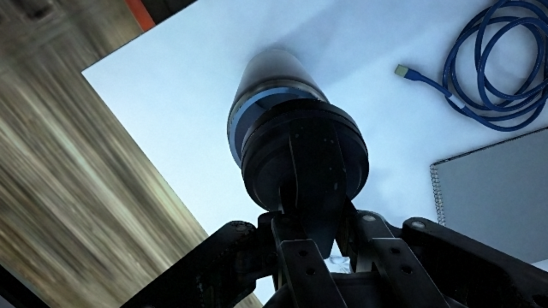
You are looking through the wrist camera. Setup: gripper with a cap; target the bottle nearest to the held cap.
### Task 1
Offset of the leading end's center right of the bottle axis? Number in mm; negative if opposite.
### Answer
11.2

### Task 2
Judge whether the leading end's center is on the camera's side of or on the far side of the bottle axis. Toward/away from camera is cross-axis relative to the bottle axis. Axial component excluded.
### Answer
Camera's side

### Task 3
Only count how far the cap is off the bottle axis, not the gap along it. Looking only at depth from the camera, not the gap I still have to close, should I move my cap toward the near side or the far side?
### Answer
Toward the far side.

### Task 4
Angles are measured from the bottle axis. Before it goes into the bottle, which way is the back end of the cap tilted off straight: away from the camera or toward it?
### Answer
The back end is tilted 16° away from the camera.

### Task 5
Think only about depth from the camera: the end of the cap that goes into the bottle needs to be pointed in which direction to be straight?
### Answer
Away from the camera

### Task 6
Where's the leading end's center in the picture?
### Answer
(300, 143)

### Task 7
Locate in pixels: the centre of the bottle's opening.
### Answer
(283, 140)

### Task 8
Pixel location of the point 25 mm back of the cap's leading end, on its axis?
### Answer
(304, 169)

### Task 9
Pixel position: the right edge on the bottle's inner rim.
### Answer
(331, 130)

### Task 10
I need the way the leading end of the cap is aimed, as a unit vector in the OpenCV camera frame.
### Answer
[-0.05, -0.65, 0.76]

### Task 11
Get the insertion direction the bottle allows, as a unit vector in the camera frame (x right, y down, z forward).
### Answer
[-0.03, -0.42, 0.91]

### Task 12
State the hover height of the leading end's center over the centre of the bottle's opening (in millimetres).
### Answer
17.0

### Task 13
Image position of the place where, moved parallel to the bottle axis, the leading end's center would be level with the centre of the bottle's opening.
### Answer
(297, 134)
